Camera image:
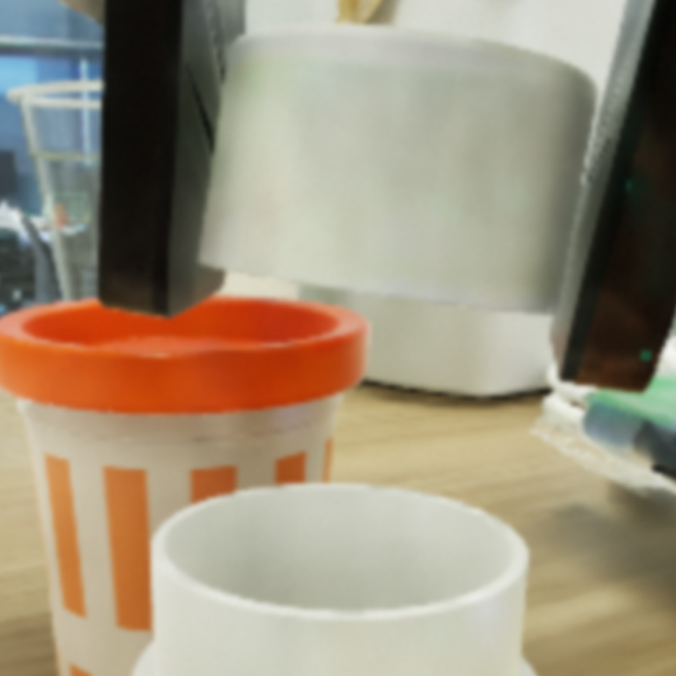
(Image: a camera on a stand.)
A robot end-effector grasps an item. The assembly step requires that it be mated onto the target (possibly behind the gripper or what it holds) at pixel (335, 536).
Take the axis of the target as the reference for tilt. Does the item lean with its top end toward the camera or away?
away
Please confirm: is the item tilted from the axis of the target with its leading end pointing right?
No
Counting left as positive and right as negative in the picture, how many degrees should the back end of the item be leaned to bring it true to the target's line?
8°
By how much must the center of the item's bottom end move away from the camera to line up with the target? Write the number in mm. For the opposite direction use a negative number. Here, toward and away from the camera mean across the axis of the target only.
-17.8
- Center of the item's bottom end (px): [373, 288]
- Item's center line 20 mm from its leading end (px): [411, 61]
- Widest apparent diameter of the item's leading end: 361 px
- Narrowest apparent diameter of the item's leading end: 12 px
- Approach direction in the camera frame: [0.01, 0.97, 0.25]
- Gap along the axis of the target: 17.8 mm
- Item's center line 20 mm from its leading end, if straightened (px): [378, 56]
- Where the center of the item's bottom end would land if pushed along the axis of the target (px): [369, 474]
